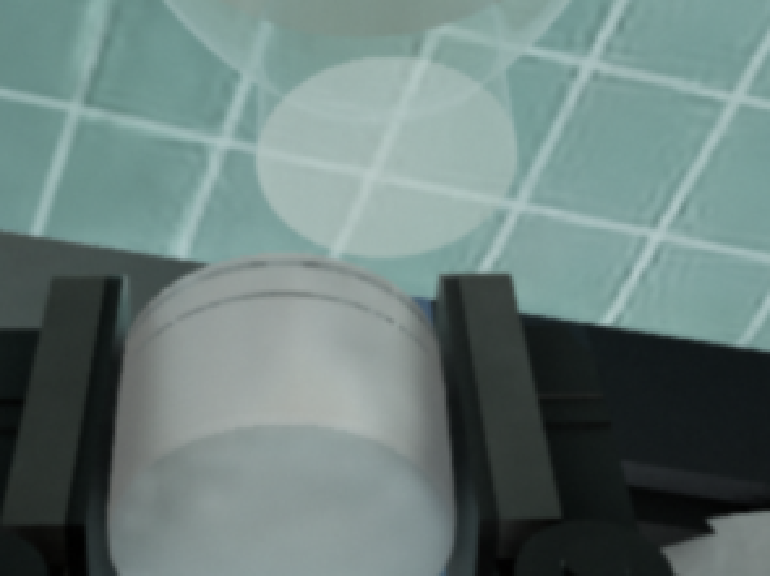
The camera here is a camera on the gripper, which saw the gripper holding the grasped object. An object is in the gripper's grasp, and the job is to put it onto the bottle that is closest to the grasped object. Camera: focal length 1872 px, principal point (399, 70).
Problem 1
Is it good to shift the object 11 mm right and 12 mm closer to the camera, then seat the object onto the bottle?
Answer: Yes. It's already straight, so go ahead.
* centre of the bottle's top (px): (387, 161)
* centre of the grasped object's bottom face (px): (282, 369)
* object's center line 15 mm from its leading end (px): (282, 490)
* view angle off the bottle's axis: 39.7°
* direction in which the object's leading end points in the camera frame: [-0.05, -0.60, 0.80]
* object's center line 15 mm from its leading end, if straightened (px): (281, 490)
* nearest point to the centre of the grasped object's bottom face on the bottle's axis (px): (394, 275)
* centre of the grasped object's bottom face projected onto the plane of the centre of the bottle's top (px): (282, 252)
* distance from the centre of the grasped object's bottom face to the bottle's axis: 16 mm
